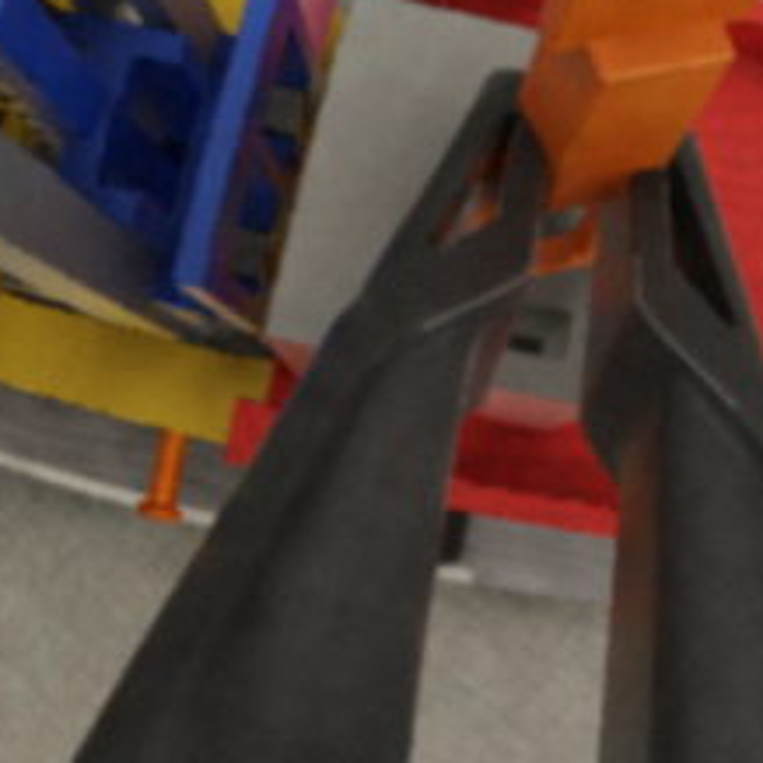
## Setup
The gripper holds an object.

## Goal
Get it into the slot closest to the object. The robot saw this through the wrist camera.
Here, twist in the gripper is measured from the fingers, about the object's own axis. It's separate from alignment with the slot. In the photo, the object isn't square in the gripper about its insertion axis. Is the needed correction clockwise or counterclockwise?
Clockwise
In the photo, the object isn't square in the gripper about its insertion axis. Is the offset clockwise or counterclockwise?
Counterclockwise
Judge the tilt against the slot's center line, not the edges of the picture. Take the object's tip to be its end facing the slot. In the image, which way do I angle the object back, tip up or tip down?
Tip up
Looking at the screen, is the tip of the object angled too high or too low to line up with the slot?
Too low
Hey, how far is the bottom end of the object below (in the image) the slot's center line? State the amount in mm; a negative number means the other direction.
-5.7
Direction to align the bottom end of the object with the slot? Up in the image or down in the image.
down
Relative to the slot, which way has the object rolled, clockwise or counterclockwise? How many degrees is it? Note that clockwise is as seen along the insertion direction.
counterclockwise, 27 degrees
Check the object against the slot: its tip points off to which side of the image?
Left
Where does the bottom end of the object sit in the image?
(526, 264)
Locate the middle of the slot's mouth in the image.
(488, 319)
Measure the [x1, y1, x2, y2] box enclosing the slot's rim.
[402, 277, 574, 360]
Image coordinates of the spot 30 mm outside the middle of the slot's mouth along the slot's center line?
(521, 267)
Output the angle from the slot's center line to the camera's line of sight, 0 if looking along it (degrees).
9 degrees
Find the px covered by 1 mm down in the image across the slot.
9.5
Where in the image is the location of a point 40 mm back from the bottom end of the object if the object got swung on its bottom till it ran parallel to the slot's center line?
(595, 158)
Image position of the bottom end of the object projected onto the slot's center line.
(490, 317)
